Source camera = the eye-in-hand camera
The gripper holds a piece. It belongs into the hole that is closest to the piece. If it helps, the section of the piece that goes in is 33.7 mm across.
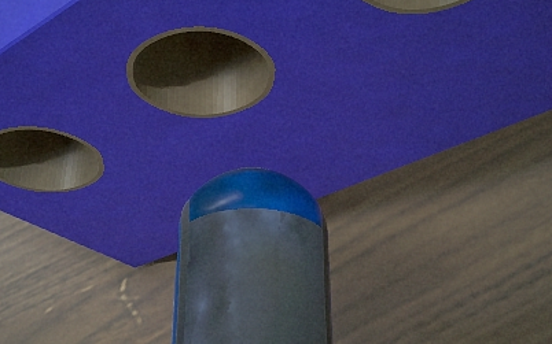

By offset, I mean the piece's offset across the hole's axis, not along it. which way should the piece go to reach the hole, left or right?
left
